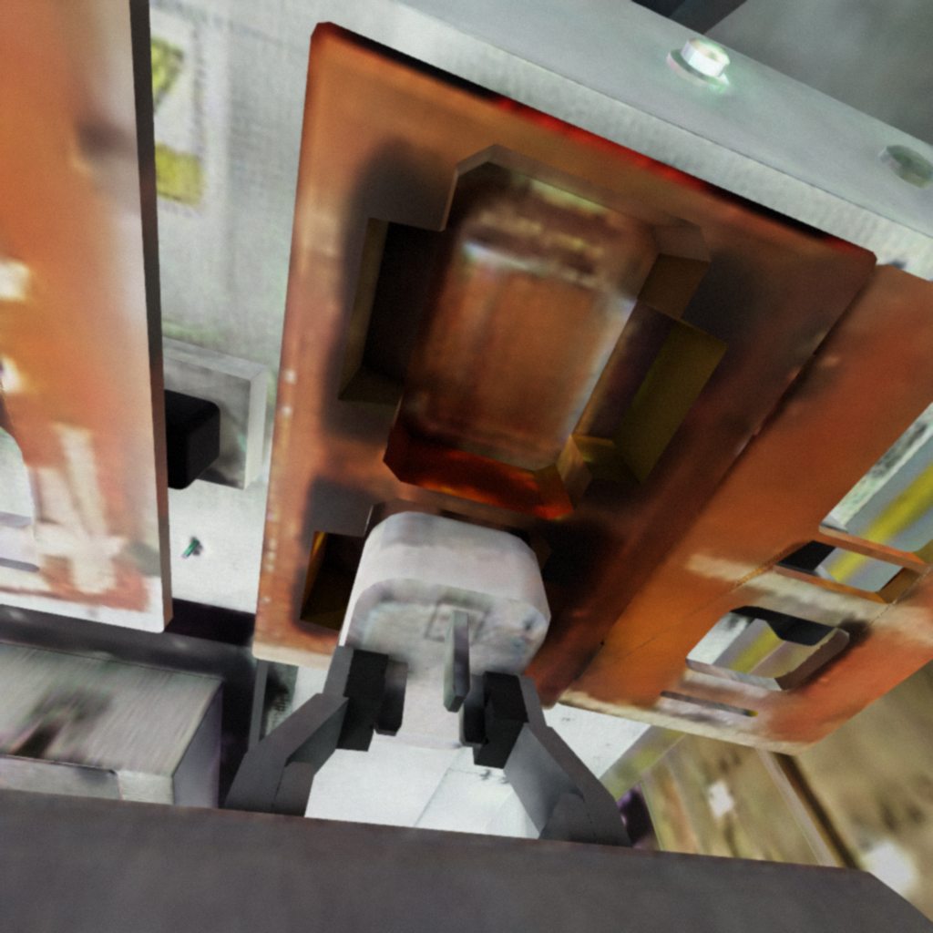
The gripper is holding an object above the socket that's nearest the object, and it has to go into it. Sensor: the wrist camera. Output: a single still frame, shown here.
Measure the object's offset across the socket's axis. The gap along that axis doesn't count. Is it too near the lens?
Yes
